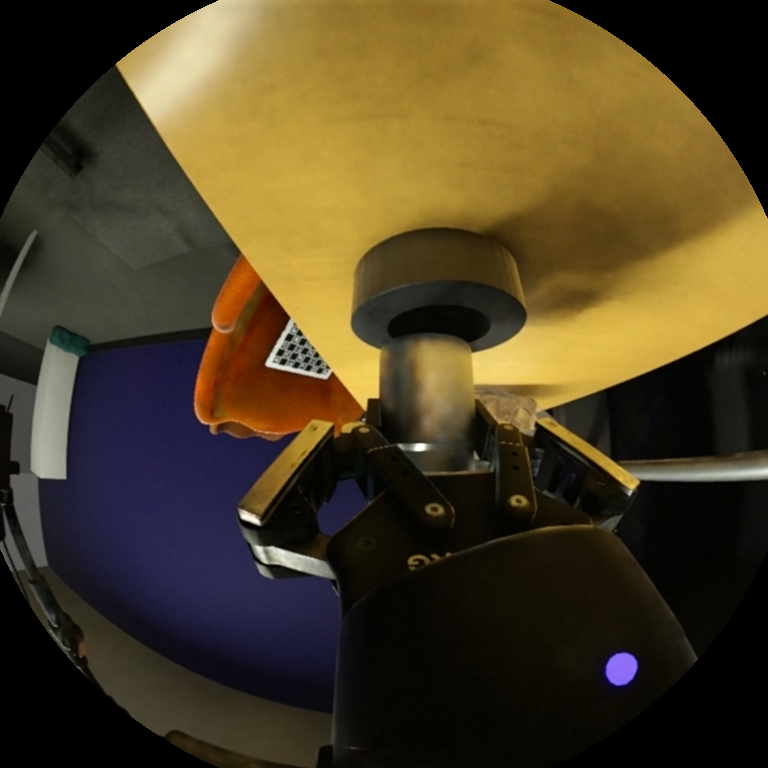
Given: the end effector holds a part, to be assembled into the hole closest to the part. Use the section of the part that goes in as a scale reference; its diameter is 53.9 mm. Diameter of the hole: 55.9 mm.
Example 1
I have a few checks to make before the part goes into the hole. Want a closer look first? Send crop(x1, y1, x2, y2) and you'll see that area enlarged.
crop(280, 240, 590, 550)
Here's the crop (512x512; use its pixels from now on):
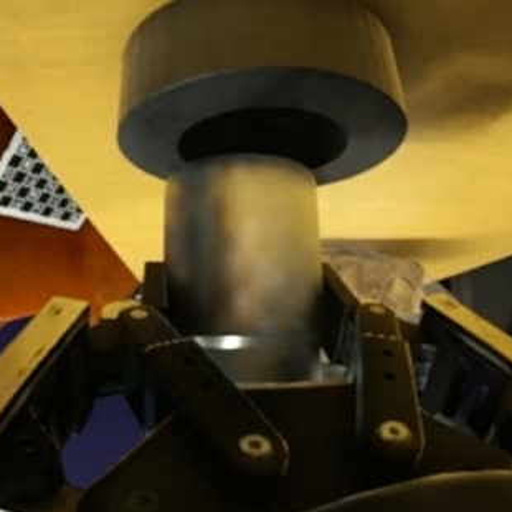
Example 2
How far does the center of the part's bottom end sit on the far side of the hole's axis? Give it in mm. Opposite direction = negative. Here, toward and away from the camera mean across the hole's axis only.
+15.3
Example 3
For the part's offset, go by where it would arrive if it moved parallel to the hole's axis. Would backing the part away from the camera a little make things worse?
Yes
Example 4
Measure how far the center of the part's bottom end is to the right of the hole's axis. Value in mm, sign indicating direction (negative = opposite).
-8.2
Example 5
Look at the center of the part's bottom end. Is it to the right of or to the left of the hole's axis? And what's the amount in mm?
8.2 mm left
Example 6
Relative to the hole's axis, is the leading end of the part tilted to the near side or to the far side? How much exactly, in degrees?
5° to the near side
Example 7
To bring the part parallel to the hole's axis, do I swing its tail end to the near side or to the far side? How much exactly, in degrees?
5° to the near side
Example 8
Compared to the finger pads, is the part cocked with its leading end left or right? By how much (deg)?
0°
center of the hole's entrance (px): [263, 148]
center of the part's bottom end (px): [239, 173]
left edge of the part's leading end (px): [172, 175]
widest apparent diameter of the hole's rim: 172 px
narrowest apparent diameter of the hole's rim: 71 px
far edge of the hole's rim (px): [262, 178]
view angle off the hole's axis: 66°
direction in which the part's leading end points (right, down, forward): [0.00, -0.99, 0.14]
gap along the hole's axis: 2.5 mm
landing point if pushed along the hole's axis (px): [239, 166]
